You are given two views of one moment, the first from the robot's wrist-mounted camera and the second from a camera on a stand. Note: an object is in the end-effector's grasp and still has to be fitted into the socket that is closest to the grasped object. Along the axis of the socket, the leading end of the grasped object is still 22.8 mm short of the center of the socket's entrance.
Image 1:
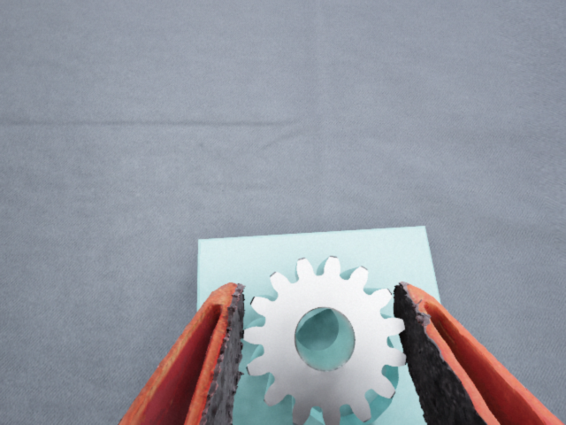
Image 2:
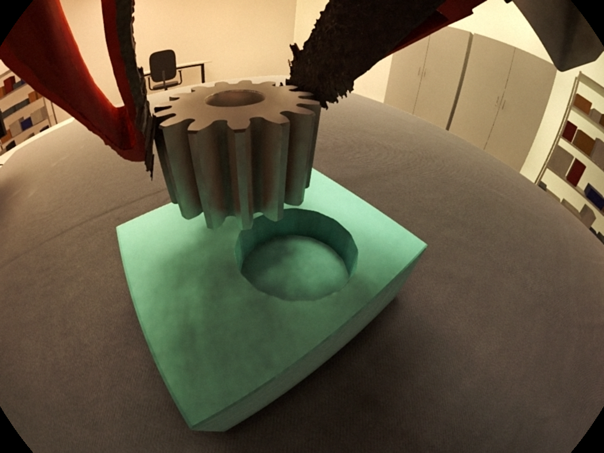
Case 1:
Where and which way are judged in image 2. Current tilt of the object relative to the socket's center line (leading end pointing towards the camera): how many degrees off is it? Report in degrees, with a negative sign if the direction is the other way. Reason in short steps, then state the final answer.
If it were straight, the object would be seen about 59° from end-on
It's seen about 55° from end-on
Its tail end leans 59 - 55 = 4° closer to the camera, so its leading end points farther from the camera
So: -4
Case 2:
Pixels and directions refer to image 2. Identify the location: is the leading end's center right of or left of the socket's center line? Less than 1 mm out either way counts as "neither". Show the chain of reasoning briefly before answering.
Leading end at [239, 179], socket at [297, 246]
Gap along the axis ≈ 22.8 mm
Pushed straight in, it lands at [244, 234]
Its miss has a component of 52.2 px left
Scale that way ≈ 2.84 px/mm
Offset = 52.2 / 2.84 = 18.4 mm
So: Left
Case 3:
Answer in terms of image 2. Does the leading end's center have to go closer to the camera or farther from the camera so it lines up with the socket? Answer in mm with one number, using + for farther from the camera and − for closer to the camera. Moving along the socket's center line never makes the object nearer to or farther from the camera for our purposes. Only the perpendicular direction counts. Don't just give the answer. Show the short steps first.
Image 2: leading end at [239, 179], socket at [297, 246]
Image 1: leading end at [316, 326], socket at [343, 365]
Let g be the gap along the axis, d the offset away from image 2's camera, and s the offset to the right in image 2
s ≈ -18.4 mm
In image 2 it looks 18.3 mm out along the axis: 0.68 g + 0.72 d + 0.12 s = 18.3
In image 1 it looks -4.0 mm across the axis (down is positive): -0.99 d - 0.14 s = -4.0
Solving: g = 23.1 mm, d = 6.6 mm
So: -6.6
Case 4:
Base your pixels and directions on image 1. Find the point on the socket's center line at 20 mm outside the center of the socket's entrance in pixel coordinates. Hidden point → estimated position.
[354, 374]
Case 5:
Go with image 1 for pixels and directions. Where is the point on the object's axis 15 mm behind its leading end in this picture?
[320, 332]
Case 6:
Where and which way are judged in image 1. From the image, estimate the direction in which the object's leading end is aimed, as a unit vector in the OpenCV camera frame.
[0.02, 0.23, 0.97]
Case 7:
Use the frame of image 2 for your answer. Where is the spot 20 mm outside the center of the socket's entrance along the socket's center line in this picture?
[301, 199]
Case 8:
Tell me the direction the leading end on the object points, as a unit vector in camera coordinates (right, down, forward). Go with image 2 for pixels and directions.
[-0.10, 0.69, 0.72]
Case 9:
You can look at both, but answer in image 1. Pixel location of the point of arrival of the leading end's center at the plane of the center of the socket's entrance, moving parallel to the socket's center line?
[310, 324]
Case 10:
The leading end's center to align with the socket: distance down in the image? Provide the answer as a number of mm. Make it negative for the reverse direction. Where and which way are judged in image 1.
15.0
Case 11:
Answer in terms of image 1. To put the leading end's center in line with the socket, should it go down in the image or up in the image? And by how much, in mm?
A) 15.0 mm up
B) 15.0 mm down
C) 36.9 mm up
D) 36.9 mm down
B
